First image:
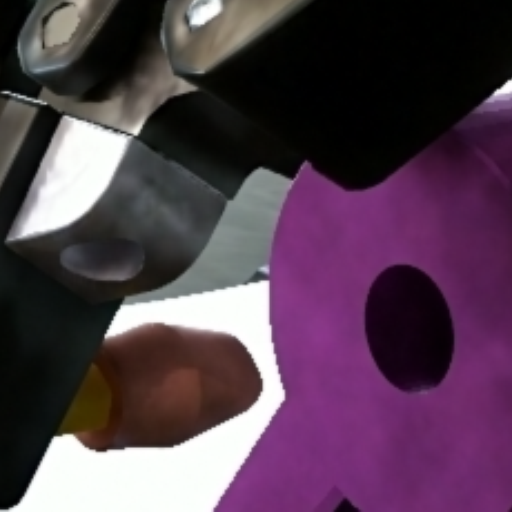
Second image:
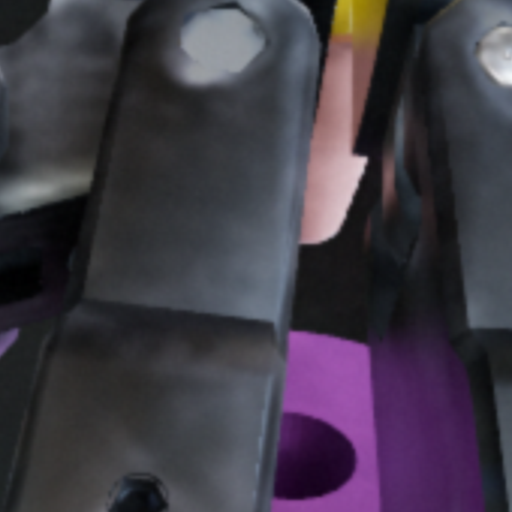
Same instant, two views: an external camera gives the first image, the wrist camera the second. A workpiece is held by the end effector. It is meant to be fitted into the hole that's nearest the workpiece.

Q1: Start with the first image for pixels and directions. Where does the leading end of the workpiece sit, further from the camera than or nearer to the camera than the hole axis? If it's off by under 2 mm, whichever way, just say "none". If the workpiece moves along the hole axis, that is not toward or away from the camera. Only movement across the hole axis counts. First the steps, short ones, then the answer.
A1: The first image: leading end at [249, 369], hole at [408, 329]
The second image: leading end at [295, 233], hole at [286, 453]
Let g be the gap along the axis, d the offset away from the first image's camera, and s the offset downward in the first image
s ≈ 0.8 mm
In the first image it looks 17.8 mm out along the axis: 0.75 g + 0.66 d = 17.8
In the second image it looks -1.6 mm across the axis (right is positive): 0.9 d - 0.44 s = -1.6
Solving: g = 25.0 mm, d = -1.4 mm
Answer: none
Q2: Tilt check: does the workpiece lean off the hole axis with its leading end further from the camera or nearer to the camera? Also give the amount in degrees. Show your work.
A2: Leading end at [249, 369]
20 mm back along its center line: [106, 394]
If it were straight, that would be at [106, 398]
The difference has a component of 0.8 px nearer to the camera
At about 5.79 px/mm, that's 0.8 / 5.79 = 0.1 mm
Its back end leans asin(0.1 / 20) = 0° that way
Answer: 0 deg
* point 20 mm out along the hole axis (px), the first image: [275, 356]
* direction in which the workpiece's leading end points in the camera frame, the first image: [0.74, -0.10, 0.66]
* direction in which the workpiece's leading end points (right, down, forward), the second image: [-0.11, 0.95, 0.30]
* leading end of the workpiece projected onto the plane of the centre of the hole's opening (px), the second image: [270, 451]
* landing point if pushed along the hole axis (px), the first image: [418, 334]
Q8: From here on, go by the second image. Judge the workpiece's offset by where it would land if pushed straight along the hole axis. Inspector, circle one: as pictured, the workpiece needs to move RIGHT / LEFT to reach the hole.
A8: Right
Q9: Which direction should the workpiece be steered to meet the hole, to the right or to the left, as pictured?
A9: It should be steered to the right.
